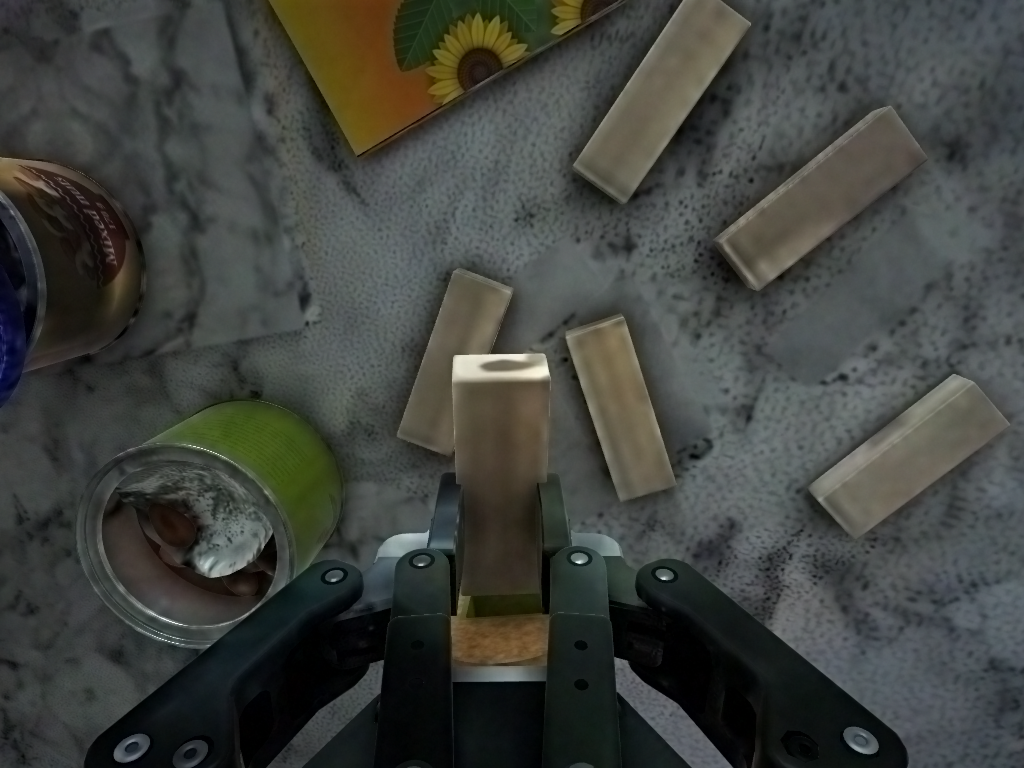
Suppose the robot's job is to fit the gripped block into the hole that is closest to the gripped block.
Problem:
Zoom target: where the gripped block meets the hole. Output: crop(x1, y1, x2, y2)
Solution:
crop(240, 140, 730, 630)
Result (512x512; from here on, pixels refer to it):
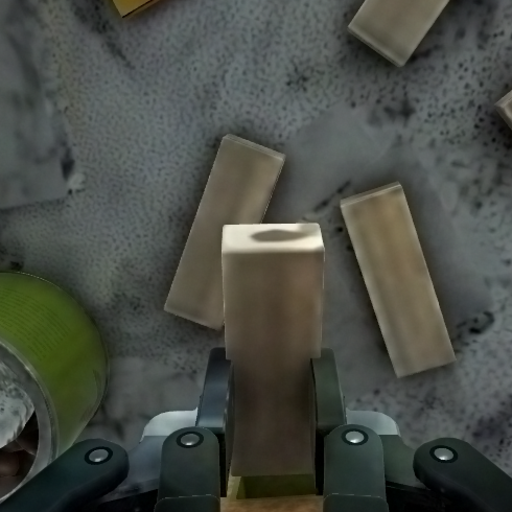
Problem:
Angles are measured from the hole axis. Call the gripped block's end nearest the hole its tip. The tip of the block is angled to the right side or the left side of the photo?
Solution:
It is angled to the left side.
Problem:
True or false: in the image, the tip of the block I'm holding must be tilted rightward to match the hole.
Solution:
True
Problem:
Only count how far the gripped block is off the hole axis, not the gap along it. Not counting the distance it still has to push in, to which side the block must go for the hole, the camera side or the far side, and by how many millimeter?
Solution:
To the far side, 10 mm.
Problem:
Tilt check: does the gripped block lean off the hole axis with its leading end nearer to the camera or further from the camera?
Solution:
Further
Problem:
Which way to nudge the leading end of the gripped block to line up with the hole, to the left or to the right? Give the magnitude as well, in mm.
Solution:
1 mm right
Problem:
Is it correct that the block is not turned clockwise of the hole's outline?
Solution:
Yes
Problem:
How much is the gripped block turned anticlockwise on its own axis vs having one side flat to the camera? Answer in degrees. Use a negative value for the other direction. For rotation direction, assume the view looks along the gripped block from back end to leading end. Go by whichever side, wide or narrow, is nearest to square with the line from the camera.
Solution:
2.3
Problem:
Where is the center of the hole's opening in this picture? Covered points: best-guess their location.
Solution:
(278, 482)
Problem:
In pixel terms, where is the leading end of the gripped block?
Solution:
(272, 457)
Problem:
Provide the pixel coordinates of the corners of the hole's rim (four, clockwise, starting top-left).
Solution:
(241, 472), (319, 467), (318, 494), (235, 499)
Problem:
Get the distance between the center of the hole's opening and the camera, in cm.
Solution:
23.9 cm
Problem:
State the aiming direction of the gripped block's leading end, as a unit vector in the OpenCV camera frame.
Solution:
[-0.01, 0.87, 0.49]
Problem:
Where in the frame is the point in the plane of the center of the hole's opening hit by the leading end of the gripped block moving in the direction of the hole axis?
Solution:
(278, 501)
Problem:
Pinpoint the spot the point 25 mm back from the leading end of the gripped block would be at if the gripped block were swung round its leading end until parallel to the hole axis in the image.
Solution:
(262, 381)
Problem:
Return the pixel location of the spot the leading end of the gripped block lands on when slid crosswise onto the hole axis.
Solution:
(273, 441)
